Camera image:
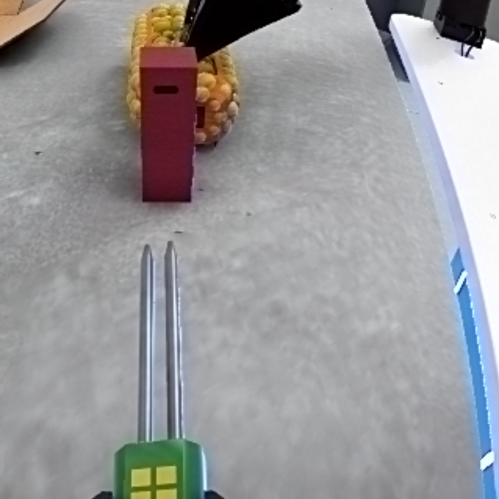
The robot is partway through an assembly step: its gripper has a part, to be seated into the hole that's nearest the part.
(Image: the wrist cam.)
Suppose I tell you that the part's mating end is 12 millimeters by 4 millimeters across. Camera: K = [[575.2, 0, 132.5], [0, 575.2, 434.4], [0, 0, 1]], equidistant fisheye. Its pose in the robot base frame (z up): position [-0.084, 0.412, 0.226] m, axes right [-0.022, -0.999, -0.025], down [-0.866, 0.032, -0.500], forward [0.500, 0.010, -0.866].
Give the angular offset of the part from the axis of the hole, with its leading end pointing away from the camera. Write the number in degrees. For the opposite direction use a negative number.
1

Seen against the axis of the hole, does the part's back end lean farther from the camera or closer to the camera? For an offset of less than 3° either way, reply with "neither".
neither

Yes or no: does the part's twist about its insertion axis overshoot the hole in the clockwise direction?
No

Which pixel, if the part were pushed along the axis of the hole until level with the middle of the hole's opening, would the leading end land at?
(155, 93)

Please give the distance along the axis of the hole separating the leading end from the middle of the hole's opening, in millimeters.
118.0 mm

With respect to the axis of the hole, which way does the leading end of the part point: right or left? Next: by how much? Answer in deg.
0°

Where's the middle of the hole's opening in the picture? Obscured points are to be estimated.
(165, 89)

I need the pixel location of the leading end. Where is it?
(158, 244)

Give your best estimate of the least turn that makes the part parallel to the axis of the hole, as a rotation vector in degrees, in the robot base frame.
[0, -1, 0]

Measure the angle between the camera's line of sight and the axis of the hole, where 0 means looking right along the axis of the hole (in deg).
26°

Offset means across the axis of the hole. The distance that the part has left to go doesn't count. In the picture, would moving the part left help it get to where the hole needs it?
No

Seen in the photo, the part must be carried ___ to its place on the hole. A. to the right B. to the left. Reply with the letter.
A

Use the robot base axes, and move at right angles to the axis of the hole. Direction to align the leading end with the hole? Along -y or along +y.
-y

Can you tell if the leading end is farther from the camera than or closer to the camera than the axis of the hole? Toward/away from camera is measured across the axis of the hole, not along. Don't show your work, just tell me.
Farther

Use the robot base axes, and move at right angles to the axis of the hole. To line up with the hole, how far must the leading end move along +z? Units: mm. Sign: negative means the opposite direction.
1.9

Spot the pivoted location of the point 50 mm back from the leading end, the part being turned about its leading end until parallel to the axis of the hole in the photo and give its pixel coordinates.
(160, 359)

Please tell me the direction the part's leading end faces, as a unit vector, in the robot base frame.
[1.00, -0.04, -0.03]

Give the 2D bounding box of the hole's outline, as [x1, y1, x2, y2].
[152, 85, 178, 93]
